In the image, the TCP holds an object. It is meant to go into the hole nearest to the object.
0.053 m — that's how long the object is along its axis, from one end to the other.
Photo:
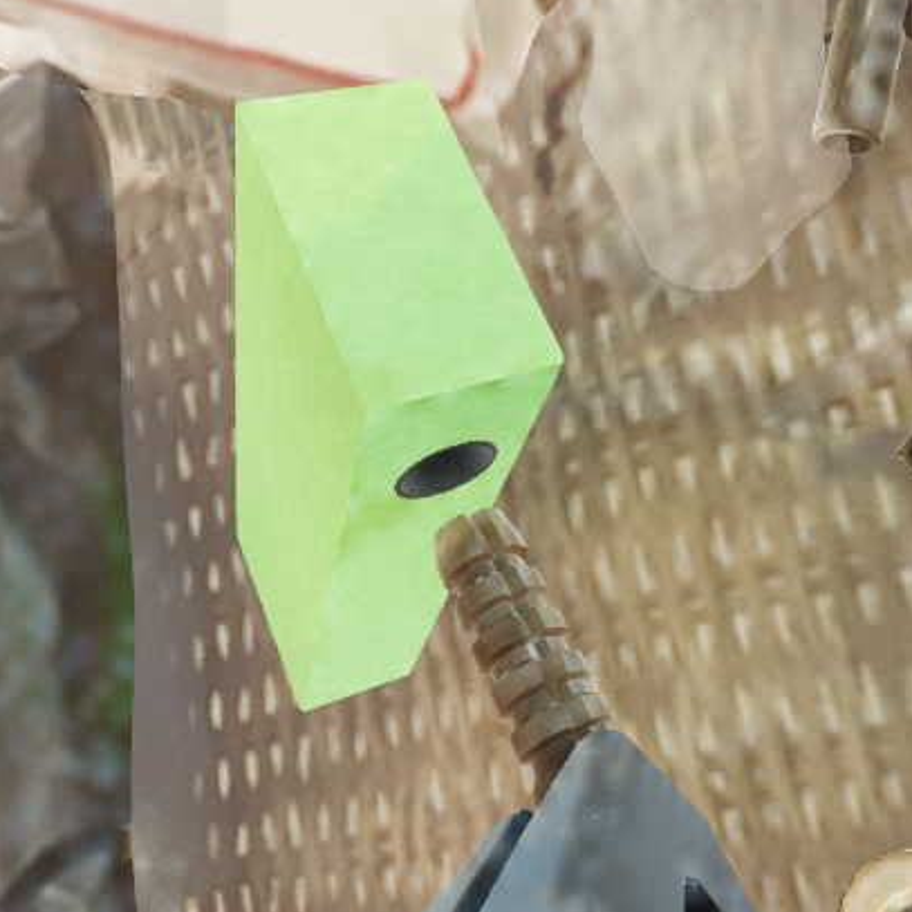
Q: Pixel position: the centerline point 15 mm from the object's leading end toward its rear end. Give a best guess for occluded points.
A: [528, 657]
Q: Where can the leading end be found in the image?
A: [465, 525]
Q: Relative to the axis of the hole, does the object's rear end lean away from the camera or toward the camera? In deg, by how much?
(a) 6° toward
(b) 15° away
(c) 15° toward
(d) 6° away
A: a
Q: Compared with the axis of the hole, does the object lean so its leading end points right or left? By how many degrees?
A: Left, 2°
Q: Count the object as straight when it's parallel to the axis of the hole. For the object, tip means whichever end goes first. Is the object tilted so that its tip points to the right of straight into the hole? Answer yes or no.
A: no
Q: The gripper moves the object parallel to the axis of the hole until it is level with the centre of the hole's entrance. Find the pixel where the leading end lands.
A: [438, 462]
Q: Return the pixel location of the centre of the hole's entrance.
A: [446, 470]
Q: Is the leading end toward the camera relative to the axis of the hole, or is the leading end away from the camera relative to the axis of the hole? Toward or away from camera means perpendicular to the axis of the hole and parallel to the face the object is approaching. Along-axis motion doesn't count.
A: Toward
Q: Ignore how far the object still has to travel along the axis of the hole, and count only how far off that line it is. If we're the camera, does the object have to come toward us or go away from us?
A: away from us
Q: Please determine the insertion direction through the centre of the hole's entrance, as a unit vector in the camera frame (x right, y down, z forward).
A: [-0.40, -0.88, 0.28]
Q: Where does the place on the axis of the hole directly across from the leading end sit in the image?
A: [473, 532]
